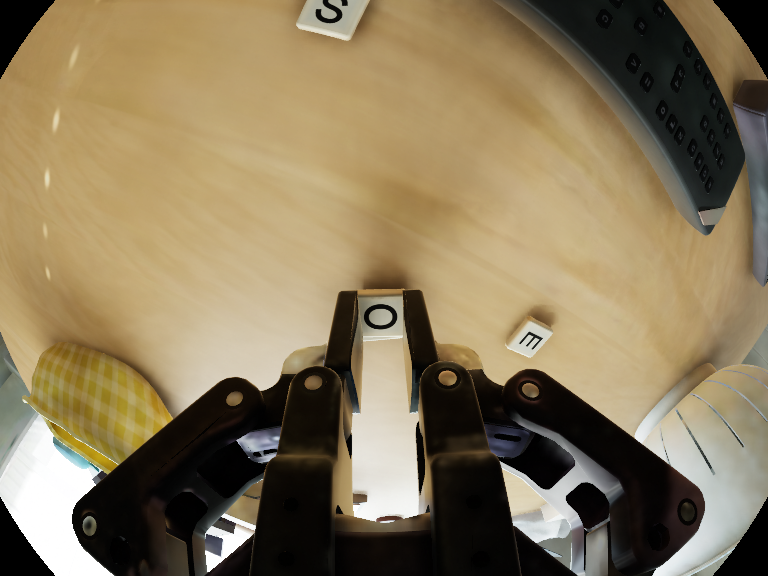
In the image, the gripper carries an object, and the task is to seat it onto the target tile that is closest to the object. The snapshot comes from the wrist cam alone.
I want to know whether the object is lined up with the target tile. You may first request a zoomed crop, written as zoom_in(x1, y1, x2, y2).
zoom_in(310, 200, 460, 350)
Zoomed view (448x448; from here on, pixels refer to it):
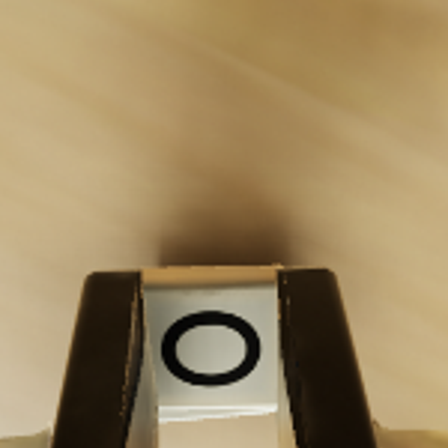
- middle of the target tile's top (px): [211, 366]
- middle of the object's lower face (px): [211, 331]
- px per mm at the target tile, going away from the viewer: 6.1
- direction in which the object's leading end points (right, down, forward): [-0.02, -0.49, 0.87]
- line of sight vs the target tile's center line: 36.7°

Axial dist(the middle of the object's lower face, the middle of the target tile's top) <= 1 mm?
no
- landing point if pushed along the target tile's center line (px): [210, 311]

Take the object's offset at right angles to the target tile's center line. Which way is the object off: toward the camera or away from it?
Toward the camera, 8.5 mm.

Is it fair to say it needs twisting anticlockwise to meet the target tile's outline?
Yes

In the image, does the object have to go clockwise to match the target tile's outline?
No.

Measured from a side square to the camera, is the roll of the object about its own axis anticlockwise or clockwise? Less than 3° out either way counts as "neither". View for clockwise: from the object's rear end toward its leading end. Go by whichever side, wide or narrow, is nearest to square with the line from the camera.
neither
